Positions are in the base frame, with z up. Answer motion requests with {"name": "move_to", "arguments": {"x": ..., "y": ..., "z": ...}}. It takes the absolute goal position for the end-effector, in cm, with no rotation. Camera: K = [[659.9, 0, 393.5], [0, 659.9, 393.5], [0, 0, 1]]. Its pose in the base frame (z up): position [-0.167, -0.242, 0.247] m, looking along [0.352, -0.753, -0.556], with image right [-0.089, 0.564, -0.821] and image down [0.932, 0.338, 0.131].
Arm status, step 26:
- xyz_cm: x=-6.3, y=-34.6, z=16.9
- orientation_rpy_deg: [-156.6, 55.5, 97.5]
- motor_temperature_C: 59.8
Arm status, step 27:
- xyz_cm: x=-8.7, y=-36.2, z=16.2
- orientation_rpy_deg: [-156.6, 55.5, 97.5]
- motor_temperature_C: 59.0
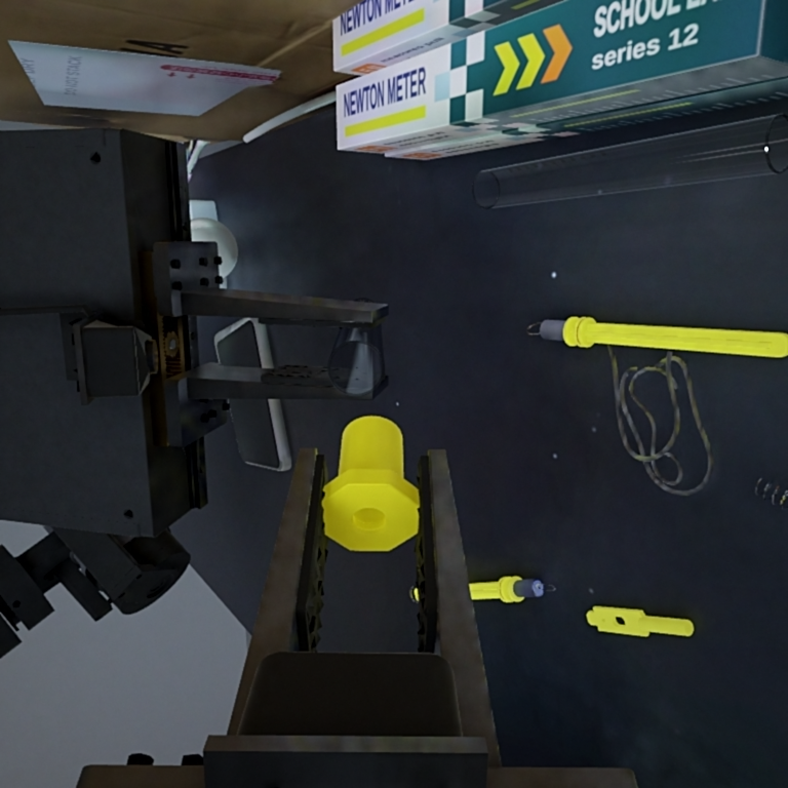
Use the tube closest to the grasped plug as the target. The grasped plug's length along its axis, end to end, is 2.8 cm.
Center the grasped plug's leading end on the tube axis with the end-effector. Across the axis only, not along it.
{"name": "move_to", "arguments": {"x": -9.6, "y": -36.6, "z": 16.6}}
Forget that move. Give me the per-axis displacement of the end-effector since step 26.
x=-2.4, y=-1.6, z=-0.7
